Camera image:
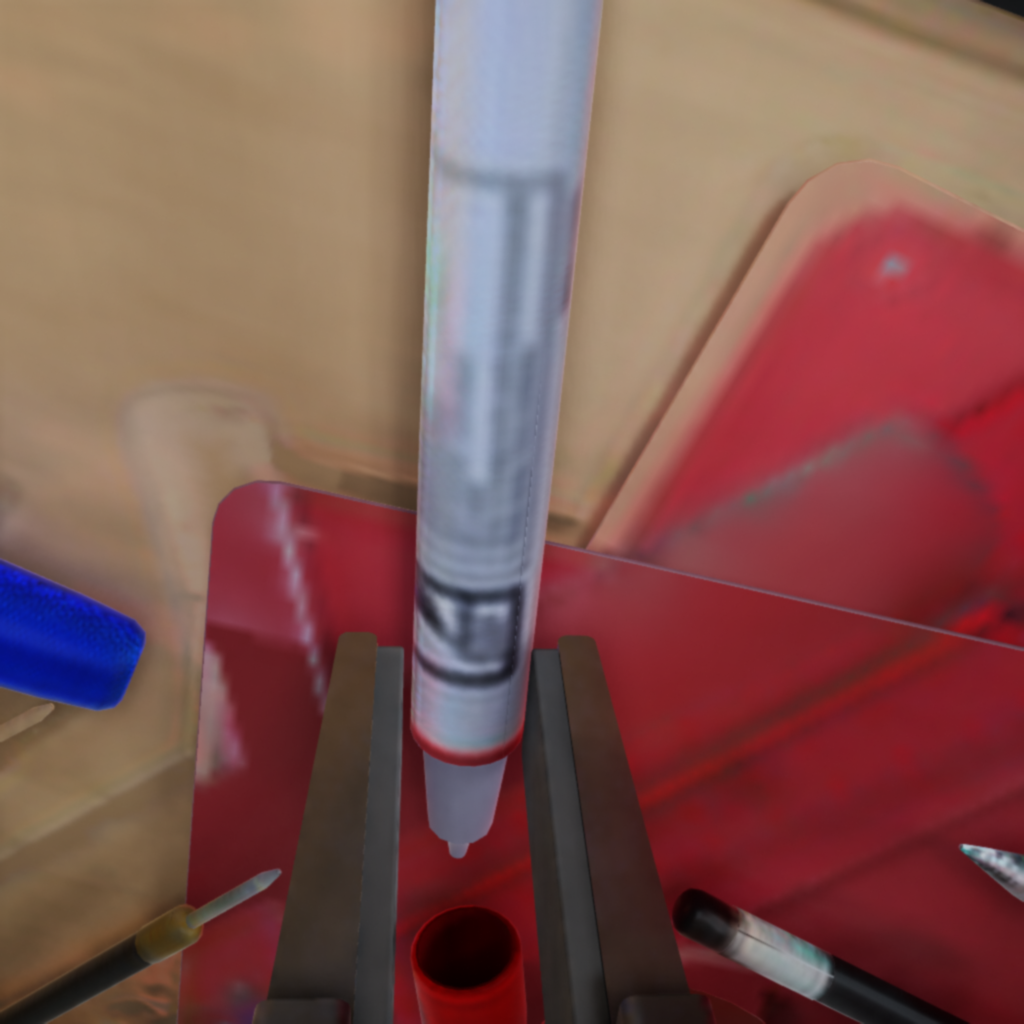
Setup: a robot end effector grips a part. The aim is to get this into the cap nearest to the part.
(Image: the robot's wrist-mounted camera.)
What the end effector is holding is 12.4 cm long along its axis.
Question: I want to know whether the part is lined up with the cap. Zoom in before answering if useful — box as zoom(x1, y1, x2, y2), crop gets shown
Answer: zoom(240, 614, 650, 1024)
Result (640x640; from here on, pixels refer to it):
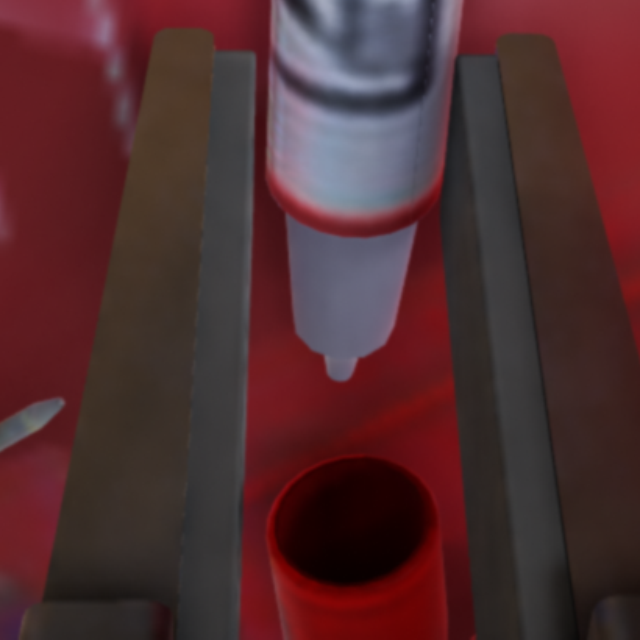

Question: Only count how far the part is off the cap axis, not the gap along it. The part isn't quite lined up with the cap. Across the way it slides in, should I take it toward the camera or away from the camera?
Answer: toward

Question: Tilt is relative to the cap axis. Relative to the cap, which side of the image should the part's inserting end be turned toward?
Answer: Right

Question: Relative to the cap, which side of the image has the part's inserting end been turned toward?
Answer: Left

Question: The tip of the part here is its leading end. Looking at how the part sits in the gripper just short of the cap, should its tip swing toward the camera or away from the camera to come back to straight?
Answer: Its tip should swing 6° toward the camera.

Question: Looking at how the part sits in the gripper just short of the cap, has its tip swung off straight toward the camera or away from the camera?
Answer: Its tip has swung 6° away from the camera.

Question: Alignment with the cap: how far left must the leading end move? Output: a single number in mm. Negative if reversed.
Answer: 0.4
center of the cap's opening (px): [352, 519]
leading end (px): [339, 370]
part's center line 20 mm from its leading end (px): [353, 211]
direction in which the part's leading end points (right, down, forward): [-0.09, 0.83, 0.55]
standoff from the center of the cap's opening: 15.9 mm
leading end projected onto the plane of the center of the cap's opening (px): [353, 493]
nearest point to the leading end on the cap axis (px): [338, 395]
